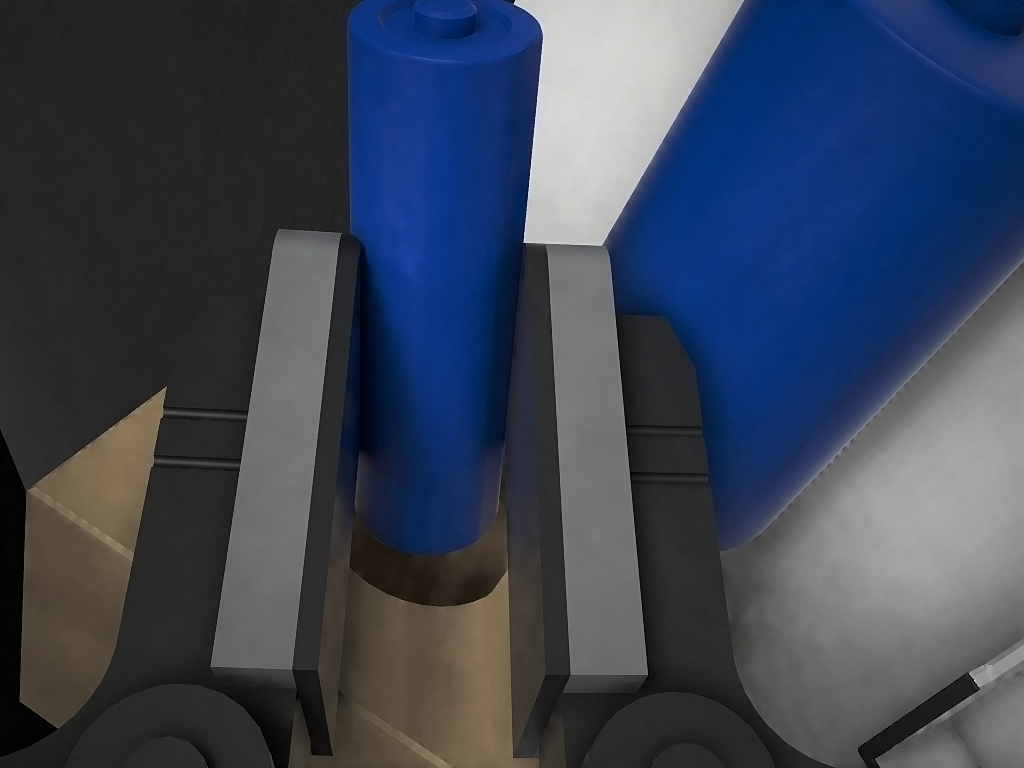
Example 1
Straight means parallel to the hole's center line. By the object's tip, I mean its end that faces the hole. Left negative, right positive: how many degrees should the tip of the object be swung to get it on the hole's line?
-13.7°
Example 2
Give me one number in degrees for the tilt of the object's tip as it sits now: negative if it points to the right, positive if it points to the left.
-13.7°
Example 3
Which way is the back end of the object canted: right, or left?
It's canted left.
